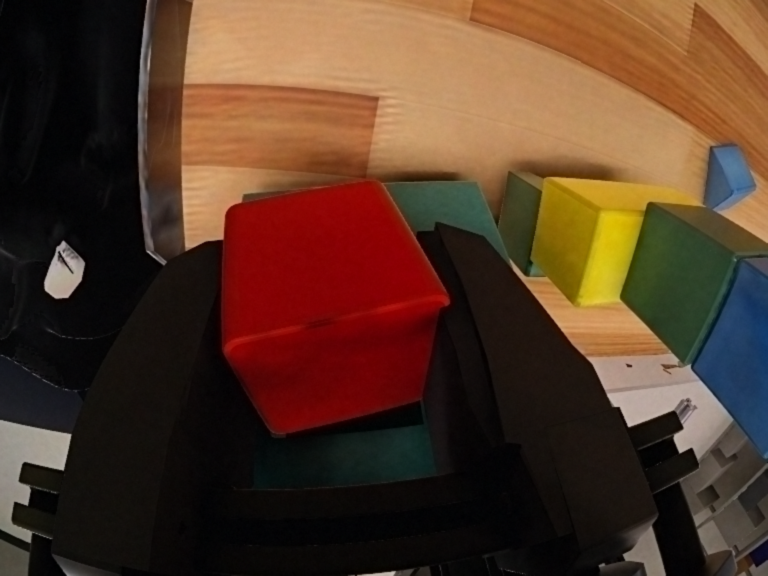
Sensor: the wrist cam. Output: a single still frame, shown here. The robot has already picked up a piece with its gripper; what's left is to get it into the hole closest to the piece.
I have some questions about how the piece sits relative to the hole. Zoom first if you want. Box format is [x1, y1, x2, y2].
[150, 130, 560, 540]
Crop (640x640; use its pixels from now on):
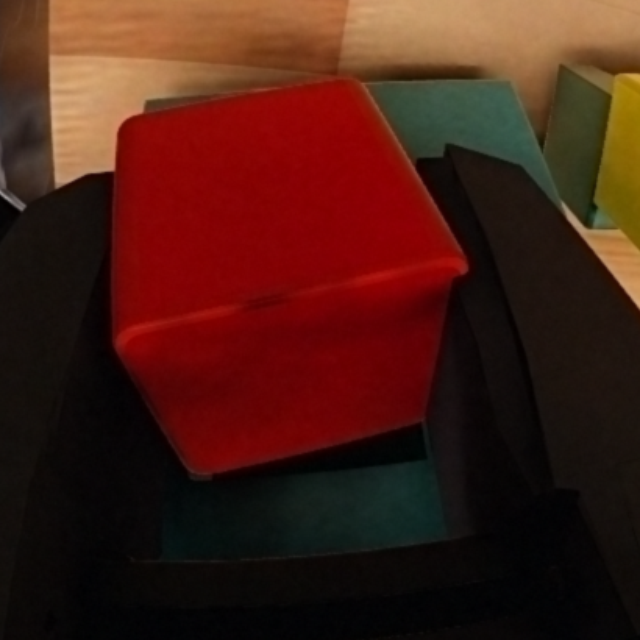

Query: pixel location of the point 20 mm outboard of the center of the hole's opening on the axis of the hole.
(301, 276)

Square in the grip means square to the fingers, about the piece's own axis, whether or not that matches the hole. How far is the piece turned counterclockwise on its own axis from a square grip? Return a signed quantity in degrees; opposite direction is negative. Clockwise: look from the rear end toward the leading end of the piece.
10.0

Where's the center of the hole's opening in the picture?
(308, 348)

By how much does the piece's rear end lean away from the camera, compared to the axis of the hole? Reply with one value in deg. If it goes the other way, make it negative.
11.6

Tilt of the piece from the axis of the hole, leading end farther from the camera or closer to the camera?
closer

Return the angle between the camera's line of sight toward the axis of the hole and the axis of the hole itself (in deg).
22.7 degrees

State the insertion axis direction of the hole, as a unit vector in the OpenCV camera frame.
[-0.05, 0.54, 0.84]

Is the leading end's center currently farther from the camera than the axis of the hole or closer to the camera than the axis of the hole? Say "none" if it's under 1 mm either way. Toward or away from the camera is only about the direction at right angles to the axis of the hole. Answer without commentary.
closer

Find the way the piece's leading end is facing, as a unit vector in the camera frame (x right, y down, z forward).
[-0.02, 0.70, 0.72]

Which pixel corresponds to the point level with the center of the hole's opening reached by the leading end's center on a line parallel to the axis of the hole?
(289, 364)

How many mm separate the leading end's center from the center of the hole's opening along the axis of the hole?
5.3 mm

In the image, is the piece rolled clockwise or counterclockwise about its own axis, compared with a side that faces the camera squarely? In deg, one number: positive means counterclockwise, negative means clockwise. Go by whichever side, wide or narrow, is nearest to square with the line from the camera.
4.8

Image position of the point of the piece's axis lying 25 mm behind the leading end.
(265, 202)

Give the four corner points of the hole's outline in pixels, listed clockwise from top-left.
(188, 251), (409, 234), (452, 456), (187, 480)

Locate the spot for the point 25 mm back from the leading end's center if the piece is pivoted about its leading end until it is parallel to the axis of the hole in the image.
(269, 242)

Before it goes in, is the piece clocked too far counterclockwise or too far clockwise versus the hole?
counterclockwise

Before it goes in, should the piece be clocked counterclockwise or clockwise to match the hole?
clockwise

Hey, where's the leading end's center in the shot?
(287, 349)
